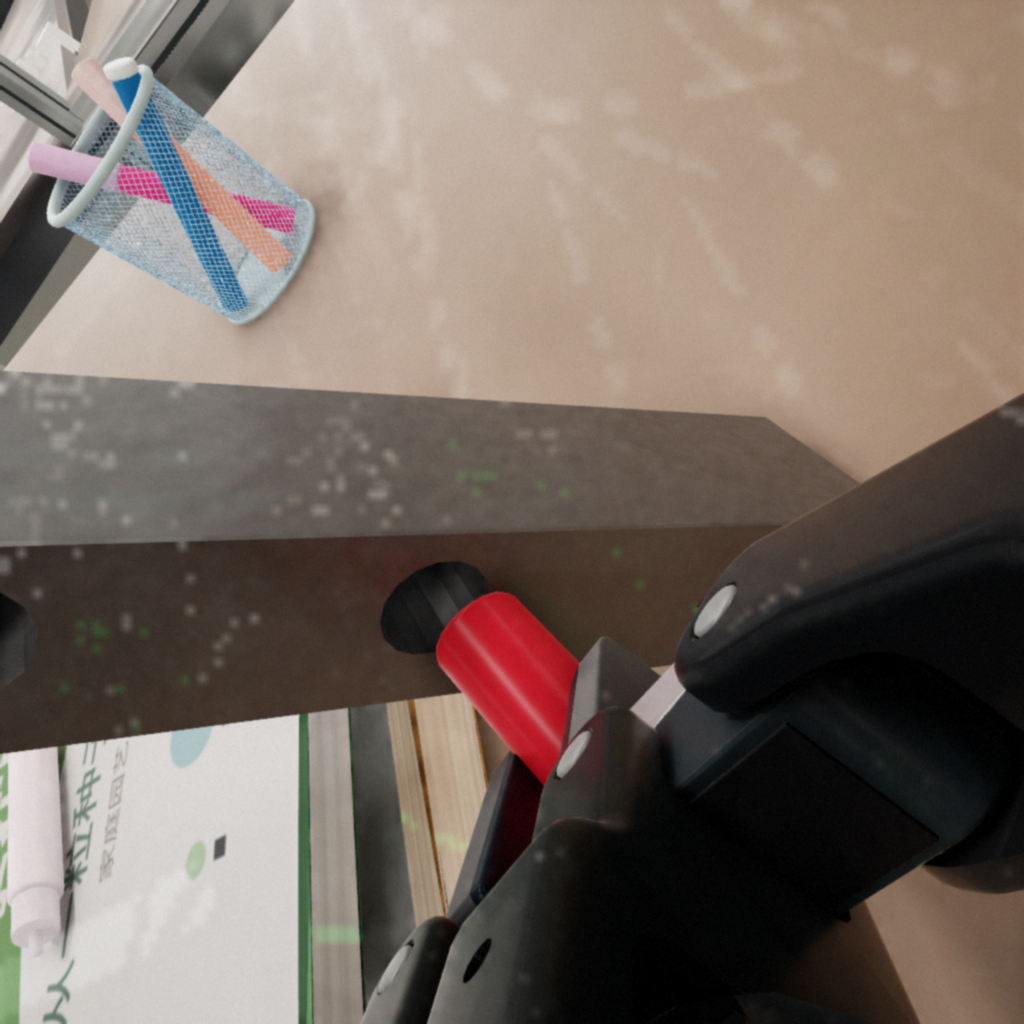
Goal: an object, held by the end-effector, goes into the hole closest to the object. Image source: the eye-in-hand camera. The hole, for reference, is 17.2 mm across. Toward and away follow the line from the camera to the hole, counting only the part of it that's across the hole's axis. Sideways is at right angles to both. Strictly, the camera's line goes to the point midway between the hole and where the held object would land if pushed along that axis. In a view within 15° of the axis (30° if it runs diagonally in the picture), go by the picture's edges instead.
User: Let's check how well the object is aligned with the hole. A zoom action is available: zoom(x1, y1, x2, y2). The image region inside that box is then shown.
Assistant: zoom(340, 520, 640, 820)
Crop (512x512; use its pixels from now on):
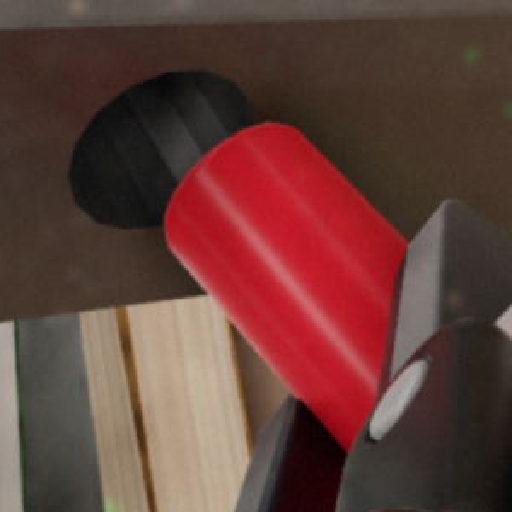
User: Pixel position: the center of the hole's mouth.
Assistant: [163, 151]
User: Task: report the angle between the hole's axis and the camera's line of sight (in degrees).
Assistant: 45.8
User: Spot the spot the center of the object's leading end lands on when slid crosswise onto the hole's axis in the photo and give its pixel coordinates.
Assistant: [179, 178]
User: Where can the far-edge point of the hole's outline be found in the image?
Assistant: [199, 208]
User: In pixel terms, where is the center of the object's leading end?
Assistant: [227, 181]
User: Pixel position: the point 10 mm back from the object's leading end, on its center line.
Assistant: [298, 260]
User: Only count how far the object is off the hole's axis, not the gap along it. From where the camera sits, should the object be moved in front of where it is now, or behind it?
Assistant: in front
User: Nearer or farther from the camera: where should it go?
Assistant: nearer
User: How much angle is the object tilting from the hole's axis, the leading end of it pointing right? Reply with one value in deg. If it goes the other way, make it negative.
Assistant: -8.8
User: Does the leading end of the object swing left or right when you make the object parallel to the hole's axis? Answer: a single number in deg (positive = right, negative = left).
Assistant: 8.8
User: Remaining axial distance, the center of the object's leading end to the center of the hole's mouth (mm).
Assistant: 3.6 mm
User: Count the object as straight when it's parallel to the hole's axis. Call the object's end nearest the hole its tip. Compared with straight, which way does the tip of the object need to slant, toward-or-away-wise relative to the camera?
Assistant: Away from the camera
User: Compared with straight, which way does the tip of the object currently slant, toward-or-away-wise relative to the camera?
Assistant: Toward the camera
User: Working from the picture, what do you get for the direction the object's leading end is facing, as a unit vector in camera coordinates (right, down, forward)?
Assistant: [-0.62, -0.59, 0.53]
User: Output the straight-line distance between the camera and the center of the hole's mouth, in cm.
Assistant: 12.8 cm
